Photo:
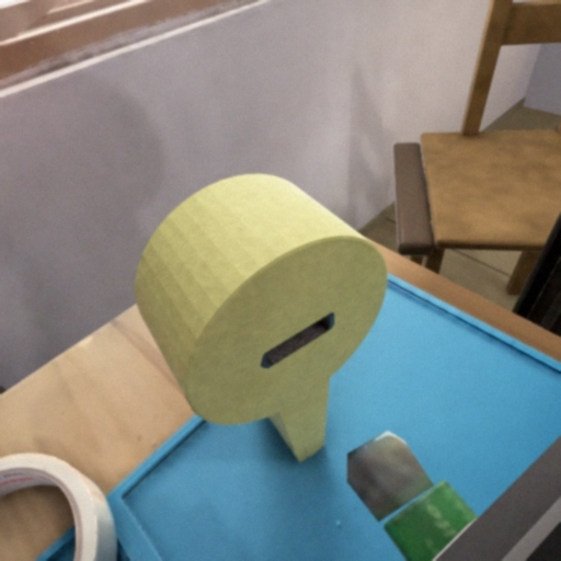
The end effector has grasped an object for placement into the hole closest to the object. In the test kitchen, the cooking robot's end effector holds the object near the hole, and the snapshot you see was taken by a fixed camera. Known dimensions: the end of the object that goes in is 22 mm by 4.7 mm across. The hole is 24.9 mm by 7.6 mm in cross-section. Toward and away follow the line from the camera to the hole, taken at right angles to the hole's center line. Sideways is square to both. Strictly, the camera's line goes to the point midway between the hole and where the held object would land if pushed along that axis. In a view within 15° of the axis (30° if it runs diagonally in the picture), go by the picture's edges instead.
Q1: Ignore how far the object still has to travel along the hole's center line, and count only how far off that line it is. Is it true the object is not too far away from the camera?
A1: No
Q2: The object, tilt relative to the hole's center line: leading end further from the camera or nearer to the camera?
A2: Nearer
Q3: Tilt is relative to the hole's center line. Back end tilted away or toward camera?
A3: away
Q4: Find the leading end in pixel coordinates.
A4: [363, 440]
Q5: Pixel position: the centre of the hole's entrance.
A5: [298, 341]
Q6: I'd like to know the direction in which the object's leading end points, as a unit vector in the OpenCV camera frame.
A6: [-0.56, -0.66, 0.50]
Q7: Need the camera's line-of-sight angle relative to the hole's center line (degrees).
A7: 60
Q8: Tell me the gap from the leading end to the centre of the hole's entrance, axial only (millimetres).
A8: 33.1
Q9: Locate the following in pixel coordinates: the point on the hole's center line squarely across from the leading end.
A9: [369, 422]
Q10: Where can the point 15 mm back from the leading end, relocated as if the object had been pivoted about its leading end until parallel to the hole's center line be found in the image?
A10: [402, 487]
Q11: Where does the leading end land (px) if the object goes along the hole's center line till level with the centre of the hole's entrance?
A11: [297, 361]
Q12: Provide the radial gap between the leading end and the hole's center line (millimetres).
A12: 10.6
